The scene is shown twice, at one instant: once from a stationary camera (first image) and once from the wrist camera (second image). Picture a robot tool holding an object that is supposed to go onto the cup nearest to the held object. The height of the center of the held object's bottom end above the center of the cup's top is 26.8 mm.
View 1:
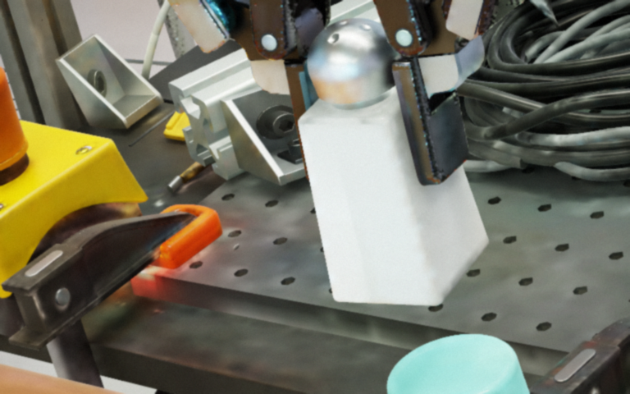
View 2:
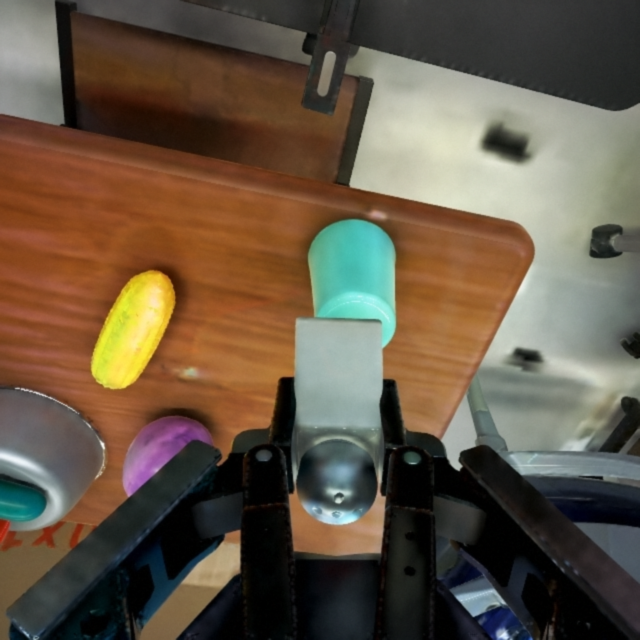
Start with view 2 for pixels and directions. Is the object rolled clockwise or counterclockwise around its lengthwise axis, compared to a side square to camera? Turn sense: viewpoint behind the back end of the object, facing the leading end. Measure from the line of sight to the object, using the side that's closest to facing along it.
Clockwise
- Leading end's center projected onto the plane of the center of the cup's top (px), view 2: [337, 314]
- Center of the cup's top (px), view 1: [450, 368]
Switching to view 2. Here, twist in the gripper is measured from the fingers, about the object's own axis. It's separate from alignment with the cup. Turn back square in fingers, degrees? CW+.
-2°
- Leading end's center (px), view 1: [412, 273]
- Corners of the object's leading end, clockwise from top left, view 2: [295, 315], [382, 317], [375, 382], [296, 380]
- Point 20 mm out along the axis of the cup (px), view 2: [357, 355]
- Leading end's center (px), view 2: [337, 350]
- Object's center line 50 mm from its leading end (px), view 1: [369, 118]
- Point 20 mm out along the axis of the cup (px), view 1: [434, 309]
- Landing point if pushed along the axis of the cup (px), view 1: [434, 351]
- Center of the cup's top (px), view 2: [355, 328]
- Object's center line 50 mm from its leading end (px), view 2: [337, 440]
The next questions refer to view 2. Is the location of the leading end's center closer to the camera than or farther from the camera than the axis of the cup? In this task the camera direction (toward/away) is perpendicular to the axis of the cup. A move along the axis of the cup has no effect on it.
Closer
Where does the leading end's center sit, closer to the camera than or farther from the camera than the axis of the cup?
Closer
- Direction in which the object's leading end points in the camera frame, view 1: [0.25, 0.87, 0.43]
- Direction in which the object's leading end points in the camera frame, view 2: [0.03, -0.57, 0.82]
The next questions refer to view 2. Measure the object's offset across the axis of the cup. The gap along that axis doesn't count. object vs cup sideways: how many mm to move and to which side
8.4 mm, right
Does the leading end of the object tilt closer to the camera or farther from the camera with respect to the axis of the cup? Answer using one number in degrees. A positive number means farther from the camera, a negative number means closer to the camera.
1
